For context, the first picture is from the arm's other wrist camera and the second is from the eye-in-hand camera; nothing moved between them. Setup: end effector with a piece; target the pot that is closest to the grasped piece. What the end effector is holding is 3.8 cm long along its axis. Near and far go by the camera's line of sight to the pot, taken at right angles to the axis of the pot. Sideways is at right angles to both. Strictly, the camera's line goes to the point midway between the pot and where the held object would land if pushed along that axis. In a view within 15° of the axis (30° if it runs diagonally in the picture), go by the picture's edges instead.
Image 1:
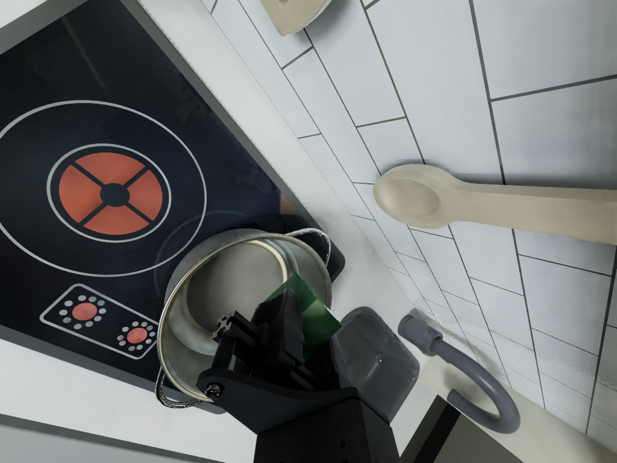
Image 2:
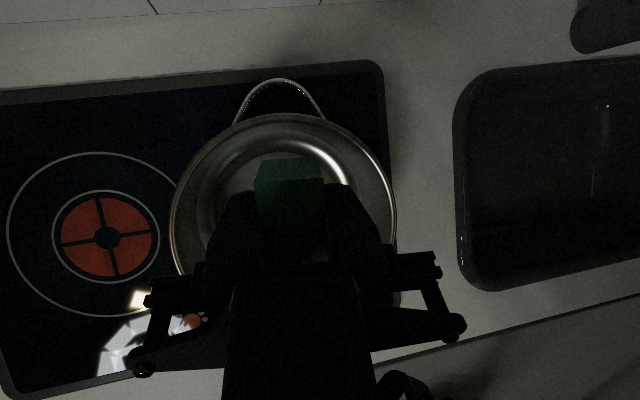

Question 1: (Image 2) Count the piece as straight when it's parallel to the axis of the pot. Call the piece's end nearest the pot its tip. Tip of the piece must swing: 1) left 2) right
1
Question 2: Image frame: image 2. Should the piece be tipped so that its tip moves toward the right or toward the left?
Its tip should move toward the left.
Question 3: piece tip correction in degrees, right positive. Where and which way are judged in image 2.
-6
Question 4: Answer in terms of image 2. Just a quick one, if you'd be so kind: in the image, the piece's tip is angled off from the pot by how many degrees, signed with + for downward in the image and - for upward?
-9°
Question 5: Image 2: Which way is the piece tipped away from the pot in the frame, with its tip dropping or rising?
rising
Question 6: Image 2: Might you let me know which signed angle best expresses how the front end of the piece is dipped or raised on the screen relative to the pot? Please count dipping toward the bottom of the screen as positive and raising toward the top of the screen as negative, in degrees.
-9°
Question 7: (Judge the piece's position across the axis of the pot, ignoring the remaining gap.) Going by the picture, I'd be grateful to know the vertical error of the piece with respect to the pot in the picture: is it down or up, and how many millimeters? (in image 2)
Up, 20.9 mm
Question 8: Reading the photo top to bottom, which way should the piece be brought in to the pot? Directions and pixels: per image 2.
Toward the bottom
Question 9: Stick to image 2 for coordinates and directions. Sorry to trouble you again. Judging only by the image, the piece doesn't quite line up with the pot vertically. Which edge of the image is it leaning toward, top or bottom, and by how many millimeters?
Top, 20.9 mm
